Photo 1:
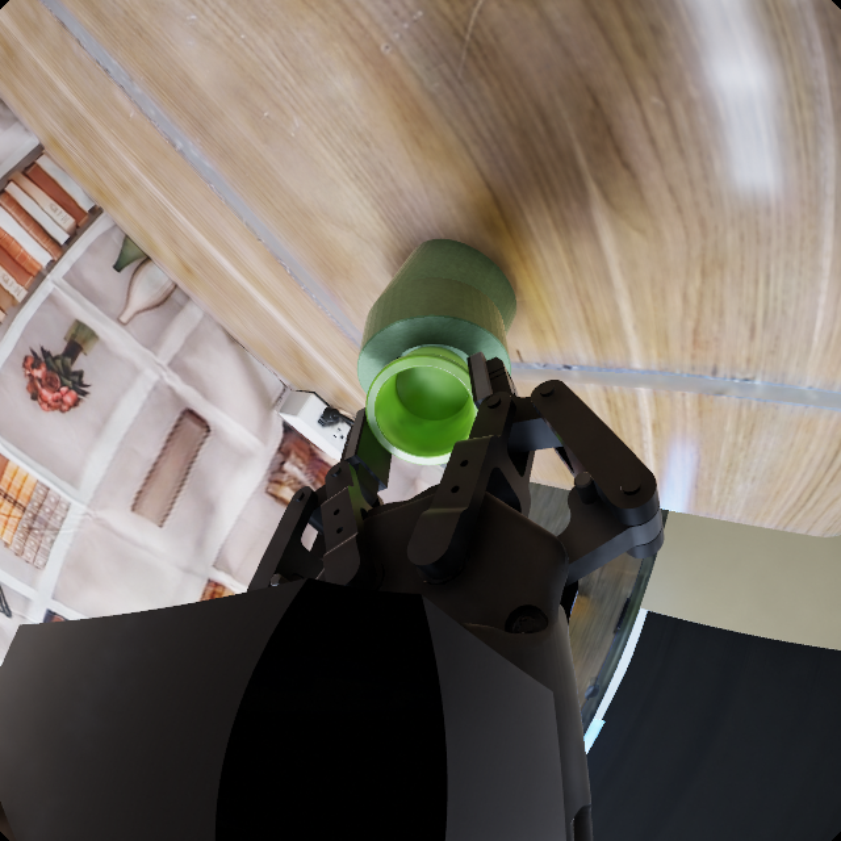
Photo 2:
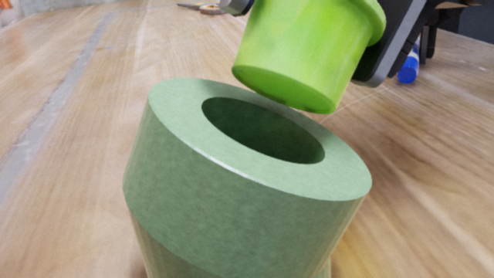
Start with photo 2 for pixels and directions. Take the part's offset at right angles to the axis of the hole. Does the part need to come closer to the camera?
Yes.
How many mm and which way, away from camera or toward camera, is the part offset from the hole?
8 mm away from the camera.
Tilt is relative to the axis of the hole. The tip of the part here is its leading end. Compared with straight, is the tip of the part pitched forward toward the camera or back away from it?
The tip is pitched forward toward the camera.
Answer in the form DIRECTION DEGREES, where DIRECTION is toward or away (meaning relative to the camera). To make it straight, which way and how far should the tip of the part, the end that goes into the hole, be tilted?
away 27
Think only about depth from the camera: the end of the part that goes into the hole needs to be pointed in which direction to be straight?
Away from the camera
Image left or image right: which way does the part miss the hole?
Image right
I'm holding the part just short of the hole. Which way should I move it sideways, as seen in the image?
Left.
